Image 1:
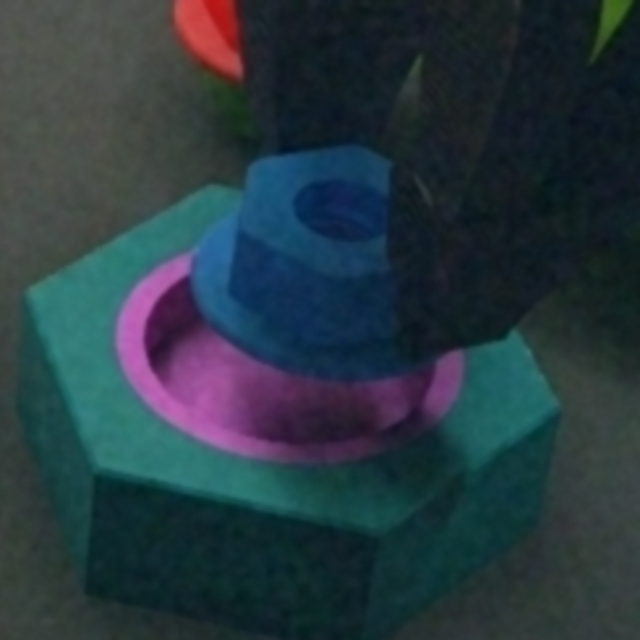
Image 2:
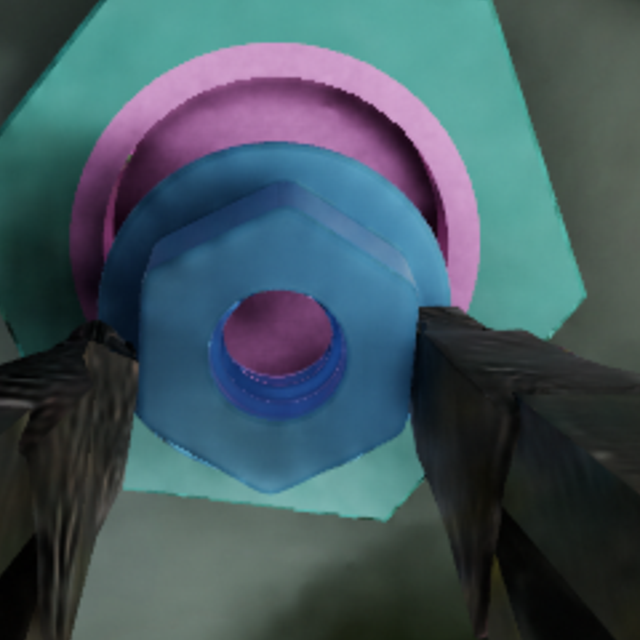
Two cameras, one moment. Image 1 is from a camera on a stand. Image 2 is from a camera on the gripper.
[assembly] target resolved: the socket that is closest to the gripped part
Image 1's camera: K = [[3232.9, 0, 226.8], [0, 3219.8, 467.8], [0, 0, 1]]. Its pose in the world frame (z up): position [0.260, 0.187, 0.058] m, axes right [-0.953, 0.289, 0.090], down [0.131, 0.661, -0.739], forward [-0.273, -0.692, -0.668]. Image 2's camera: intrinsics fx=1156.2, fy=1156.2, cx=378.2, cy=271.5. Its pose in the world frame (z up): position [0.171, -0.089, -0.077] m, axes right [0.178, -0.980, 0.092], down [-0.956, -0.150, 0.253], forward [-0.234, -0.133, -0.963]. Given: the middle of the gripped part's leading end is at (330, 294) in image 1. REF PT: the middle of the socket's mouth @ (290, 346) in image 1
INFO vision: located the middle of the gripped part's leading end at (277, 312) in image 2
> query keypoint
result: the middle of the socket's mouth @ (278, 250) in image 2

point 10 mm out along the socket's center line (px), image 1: (299, 283)
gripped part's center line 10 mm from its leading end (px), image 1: (341, 229)
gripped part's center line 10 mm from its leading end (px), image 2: (278, 345)
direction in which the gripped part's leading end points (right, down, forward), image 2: [-0.09, -0.27, 0.96]
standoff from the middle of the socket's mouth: 7.1 mm
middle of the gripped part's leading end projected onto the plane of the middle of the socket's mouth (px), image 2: (276, 292)
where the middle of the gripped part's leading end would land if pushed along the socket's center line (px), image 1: (324, 339)
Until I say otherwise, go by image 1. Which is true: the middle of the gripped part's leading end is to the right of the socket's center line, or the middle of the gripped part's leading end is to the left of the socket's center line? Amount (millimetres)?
right, 4.0 mm
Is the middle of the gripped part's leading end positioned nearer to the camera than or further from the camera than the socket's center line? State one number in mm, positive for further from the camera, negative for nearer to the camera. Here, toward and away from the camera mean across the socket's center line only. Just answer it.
2.3
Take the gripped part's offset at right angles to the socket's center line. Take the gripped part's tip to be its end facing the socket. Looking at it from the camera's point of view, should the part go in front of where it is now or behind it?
front
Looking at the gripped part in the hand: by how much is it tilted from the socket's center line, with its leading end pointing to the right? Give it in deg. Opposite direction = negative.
-1
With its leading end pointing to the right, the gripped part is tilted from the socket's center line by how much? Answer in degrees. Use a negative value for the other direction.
-1
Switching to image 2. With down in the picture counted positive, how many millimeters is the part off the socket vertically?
4.6 mm
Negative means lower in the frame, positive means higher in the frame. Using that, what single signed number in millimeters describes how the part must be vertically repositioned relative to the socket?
+4.6 mm
